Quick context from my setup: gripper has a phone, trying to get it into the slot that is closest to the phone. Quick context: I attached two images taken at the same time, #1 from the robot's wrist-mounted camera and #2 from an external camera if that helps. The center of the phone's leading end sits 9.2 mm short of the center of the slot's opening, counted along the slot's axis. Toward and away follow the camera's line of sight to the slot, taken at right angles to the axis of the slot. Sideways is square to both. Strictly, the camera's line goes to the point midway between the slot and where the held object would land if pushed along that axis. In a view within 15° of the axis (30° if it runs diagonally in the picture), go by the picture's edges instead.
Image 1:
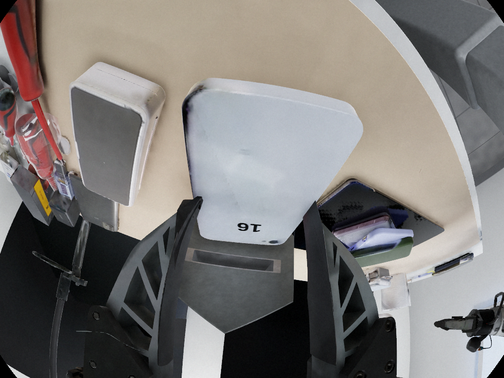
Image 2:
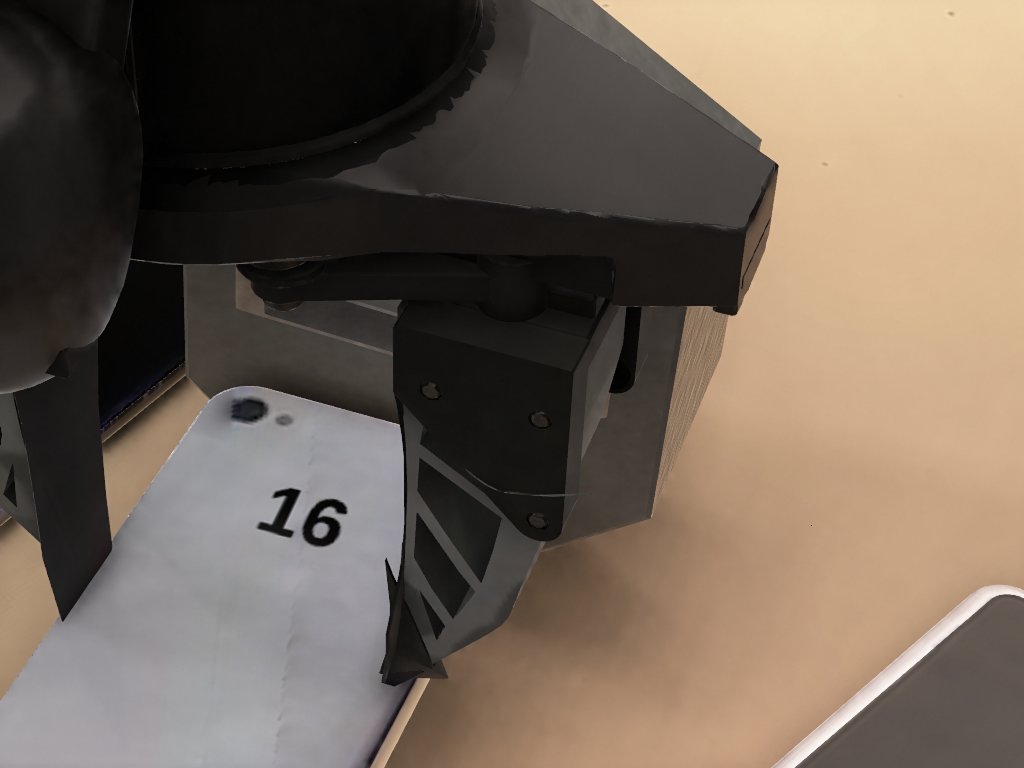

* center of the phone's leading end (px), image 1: (242, 237)
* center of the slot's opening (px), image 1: (233, 261)
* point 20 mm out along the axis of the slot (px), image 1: (234, 253)
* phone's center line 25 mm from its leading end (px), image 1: (246, 223)
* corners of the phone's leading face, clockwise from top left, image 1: (207, 229), (276, 235), (276, 245), (205, 239)
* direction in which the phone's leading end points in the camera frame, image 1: [-0.14, 0.56, 0.81]
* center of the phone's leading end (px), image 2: (375, 432)
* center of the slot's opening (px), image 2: (419, 342)
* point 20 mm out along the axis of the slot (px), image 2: (378, 414)
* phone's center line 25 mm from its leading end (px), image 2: (320, 524)
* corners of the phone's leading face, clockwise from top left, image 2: (244, 379), (510, 453), (509, 485), (246, 412)
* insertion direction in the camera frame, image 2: [0.33, -0.63, 0.70]
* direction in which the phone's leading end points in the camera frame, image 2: [0.34, -0.62, 0.71]
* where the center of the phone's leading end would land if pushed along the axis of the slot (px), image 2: (394, 399)
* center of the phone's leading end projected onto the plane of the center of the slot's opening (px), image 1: (241, 242)

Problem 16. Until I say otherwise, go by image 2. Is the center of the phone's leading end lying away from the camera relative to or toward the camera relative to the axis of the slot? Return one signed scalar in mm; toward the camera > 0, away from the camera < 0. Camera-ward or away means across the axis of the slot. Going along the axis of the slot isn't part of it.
-16.3

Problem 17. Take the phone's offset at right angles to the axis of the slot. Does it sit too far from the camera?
Yes.

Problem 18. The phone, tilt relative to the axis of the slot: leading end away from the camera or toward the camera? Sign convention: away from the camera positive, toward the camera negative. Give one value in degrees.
0

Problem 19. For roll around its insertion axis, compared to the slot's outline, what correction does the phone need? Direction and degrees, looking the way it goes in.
Clockwise 3°

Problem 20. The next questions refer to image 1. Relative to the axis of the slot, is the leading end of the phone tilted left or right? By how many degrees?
1 deg left

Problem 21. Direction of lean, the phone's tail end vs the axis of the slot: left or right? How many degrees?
1 deg right
